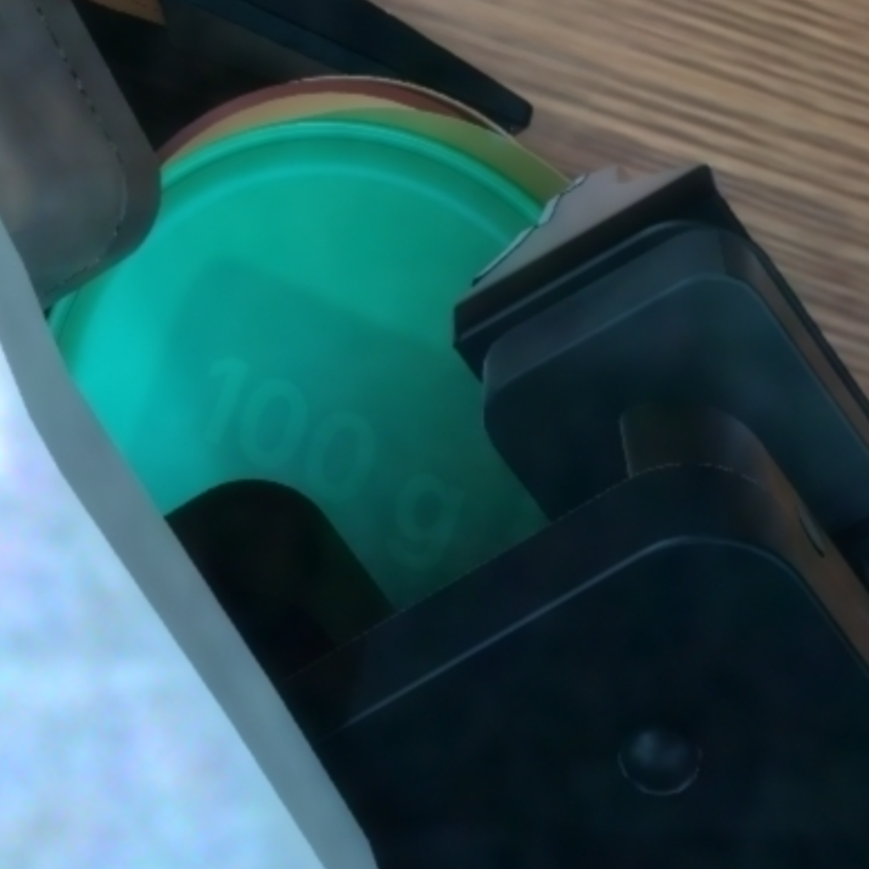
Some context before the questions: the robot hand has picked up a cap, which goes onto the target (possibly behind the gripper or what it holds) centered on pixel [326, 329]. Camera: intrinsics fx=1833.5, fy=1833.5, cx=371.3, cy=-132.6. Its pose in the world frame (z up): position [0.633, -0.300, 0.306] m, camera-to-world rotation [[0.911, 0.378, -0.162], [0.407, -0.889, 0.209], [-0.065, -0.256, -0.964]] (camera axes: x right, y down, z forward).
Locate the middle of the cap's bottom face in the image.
(379, 416)

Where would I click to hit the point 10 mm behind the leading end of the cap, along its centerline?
(353, 434)

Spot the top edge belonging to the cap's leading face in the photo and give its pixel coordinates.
(367, 107)

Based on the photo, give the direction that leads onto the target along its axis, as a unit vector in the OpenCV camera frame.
[0.07, 0.26, 0.96]

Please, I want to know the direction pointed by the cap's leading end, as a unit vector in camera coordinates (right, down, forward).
[0.27, 0.10, 0.96]

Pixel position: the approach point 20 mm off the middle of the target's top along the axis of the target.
(309, 326)

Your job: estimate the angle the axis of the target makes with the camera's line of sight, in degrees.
5

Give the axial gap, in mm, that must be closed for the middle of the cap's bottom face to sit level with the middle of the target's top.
Unclear when looking along the axis: roughly 1 to 24 mm. A look from the side would settle it.

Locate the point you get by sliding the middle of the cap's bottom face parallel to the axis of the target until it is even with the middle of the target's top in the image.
(384, 413)

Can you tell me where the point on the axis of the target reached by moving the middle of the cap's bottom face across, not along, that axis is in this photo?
(318, 327)

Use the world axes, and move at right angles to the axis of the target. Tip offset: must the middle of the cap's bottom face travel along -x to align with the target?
yes

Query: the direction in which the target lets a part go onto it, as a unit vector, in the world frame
[0.00, 0.00, -1.00]

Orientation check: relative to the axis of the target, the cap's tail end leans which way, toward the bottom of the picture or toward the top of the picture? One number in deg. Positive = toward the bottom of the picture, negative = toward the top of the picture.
9

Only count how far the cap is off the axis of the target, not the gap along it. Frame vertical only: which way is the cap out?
Toward the bottom

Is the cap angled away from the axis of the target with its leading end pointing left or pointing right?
right

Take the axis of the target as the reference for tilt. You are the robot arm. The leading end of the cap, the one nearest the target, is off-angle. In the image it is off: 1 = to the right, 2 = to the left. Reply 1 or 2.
1

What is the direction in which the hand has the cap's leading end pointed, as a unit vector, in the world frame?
[0.13, 0.22, -0.97]

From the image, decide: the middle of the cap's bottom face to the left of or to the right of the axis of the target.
right

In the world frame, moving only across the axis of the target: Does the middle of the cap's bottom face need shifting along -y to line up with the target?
no
